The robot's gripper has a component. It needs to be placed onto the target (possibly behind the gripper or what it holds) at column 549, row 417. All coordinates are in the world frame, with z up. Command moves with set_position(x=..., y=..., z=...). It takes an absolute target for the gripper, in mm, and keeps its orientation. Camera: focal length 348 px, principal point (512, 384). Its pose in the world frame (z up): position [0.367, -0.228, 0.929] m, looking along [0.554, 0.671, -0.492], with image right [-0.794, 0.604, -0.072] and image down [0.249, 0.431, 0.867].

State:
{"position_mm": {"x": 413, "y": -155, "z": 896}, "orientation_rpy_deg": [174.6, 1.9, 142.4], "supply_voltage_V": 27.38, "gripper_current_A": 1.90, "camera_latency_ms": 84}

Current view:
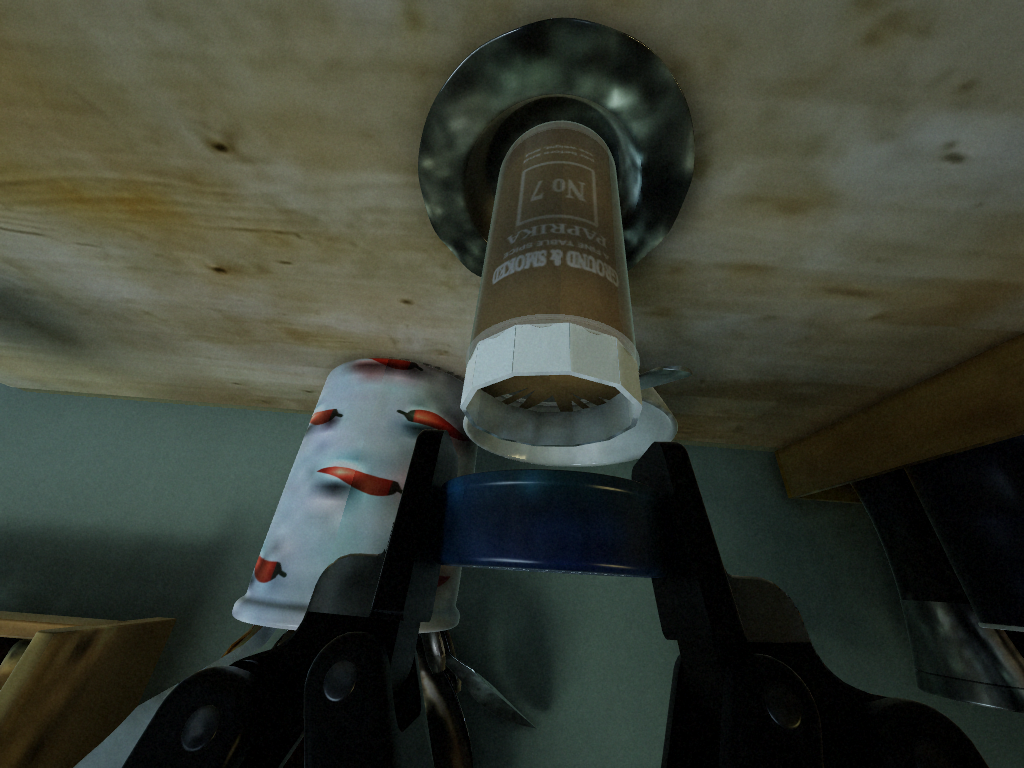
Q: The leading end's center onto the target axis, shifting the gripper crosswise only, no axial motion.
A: set_position(x=409, y=-160, z=896)

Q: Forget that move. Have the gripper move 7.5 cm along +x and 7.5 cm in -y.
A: set_position(x=488, y=-230, z=896)
